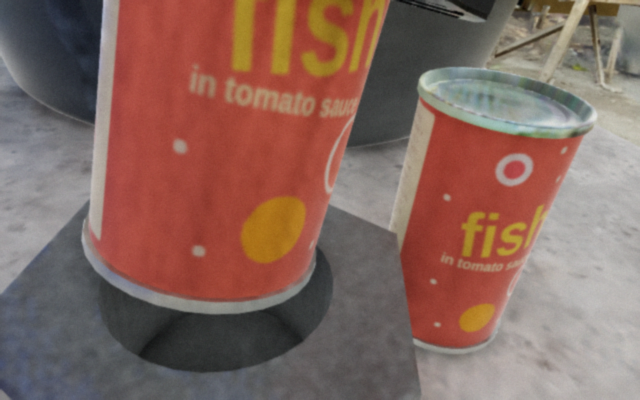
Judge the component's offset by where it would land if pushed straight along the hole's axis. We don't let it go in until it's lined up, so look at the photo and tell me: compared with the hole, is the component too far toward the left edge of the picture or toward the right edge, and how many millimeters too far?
Toward the left edge, 3 mm
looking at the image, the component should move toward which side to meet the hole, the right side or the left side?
the right side
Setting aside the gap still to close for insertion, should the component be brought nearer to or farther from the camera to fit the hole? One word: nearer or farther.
nearer
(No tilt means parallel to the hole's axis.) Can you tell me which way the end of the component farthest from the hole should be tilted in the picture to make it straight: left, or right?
Left
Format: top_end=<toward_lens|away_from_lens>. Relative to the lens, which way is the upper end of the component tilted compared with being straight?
top_end=away_from_lens
